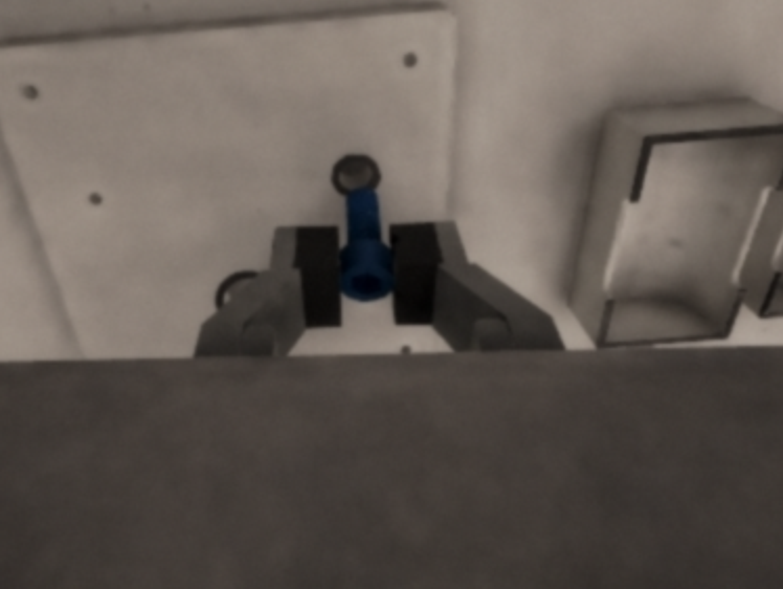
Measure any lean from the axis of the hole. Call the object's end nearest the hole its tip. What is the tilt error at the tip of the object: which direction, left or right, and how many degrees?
Right, 7°
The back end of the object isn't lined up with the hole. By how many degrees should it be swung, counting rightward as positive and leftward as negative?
+7°
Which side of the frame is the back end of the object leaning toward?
Left
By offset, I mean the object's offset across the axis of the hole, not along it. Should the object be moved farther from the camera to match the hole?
No
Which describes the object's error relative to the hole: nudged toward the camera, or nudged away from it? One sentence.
It's nudged away from the camera.
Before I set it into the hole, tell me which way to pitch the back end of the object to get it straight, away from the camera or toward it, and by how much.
Toward the camera by 13°
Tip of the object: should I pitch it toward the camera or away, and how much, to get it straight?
Away, 13°
